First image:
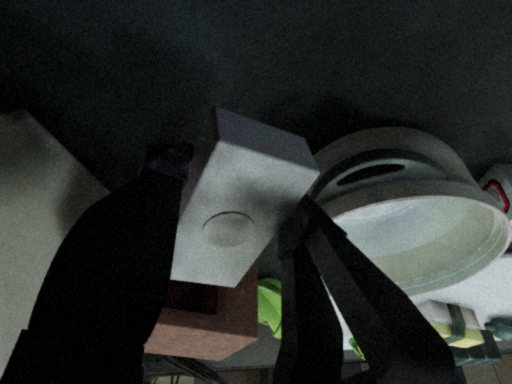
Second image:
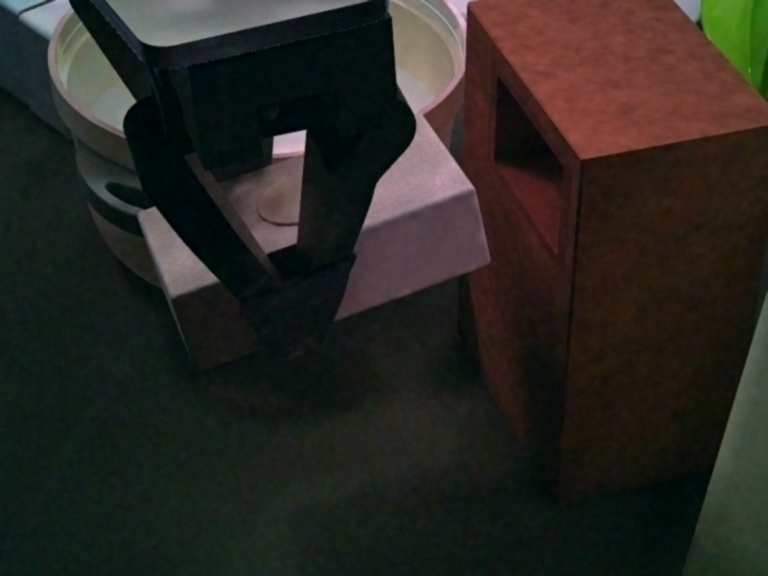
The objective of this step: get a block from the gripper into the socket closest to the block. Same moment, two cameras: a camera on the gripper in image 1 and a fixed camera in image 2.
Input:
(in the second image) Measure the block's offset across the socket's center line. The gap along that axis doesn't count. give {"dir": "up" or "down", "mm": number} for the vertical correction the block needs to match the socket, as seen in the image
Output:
{"dir": "up", "mm": 2}

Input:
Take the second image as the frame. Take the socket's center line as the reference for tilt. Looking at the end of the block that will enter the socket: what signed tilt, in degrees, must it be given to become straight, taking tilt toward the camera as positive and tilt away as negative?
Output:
-6°

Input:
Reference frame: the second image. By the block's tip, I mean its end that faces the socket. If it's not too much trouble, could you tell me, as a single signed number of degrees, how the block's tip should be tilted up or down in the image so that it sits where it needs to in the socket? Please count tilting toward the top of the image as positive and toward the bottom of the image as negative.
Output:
-9°

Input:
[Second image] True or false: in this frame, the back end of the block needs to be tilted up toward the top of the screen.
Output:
True

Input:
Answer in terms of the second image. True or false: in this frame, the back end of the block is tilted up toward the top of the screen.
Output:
False

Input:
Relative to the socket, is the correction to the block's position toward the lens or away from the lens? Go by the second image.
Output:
Toward the lens

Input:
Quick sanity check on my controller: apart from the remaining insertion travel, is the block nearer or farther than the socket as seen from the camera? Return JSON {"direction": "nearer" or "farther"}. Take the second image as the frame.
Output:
{"direction": "farther"}
